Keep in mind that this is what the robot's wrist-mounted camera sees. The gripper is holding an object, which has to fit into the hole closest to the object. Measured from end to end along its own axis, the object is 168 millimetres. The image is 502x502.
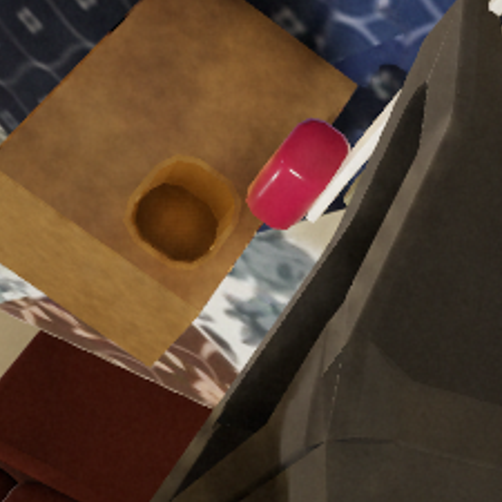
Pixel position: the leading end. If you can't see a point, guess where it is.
(278, 197)
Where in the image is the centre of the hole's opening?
(184, 210)
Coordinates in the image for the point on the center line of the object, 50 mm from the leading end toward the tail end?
(394, 68)
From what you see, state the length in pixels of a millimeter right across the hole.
5.4
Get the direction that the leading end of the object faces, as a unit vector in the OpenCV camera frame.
[-0.47, 0.46, 0.75]
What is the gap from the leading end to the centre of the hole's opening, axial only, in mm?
7.2 mm
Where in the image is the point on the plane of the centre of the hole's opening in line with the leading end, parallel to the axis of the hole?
(265, 212)
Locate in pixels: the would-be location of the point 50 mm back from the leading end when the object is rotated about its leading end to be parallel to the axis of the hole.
(391, 69)
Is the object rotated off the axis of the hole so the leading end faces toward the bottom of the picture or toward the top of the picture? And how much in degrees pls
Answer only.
down, 0.3°
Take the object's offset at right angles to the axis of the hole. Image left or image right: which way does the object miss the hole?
Image right
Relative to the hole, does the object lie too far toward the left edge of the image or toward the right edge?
It lies too far toward the right edge.
